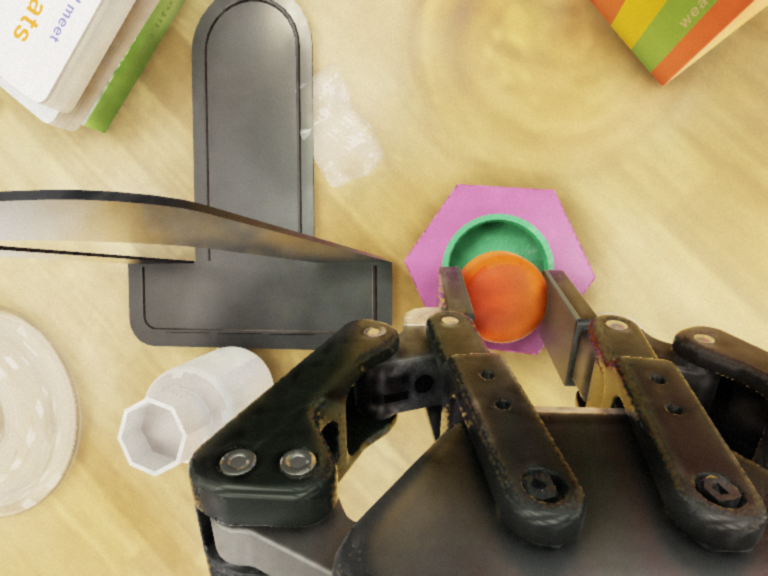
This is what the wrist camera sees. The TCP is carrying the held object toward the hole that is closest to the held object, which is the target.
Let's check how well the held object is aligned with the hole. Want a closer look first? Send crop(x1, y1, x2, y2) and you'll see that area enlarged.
crop(420, 160, 660, 400)
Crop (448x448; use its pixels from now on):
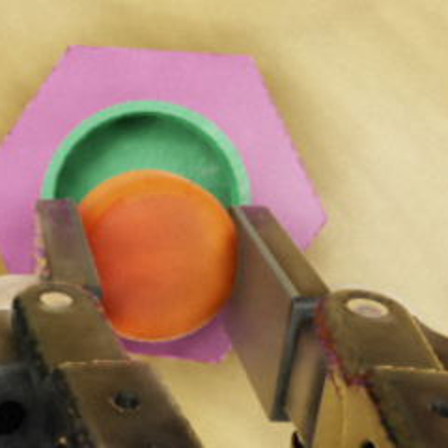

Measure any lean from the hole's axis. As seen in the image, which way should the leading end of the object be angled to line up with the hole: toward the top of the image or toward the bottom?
bottom

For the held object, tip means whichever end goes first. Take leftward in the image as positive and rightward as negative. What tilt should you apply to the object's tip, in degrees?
-9.8°

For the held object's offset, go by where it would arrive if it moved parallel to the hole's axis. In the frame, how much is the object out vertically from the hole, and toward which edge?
8 mm, toward the bottom edge

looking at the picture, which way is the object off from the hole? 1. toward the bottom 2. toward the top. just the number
1
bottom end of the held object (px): [142, 248]
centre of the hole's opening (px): [143, 203]
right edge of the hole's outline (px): [239, 203]
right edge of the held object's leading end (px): [222, 245]
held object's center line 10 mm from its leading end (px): [155, 261]
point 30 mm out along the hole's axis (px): [153, 203]
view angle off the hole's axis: 3.0°

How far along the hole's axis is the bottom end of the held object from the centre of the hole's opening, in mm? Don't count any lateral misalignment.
Hard to tell from nearly end-on: about 0 to 14 mm. A side view would settle it.
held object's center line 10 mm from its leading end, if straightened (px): [145, 251]
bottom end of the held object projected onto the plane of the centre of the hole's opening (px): [140, 246]
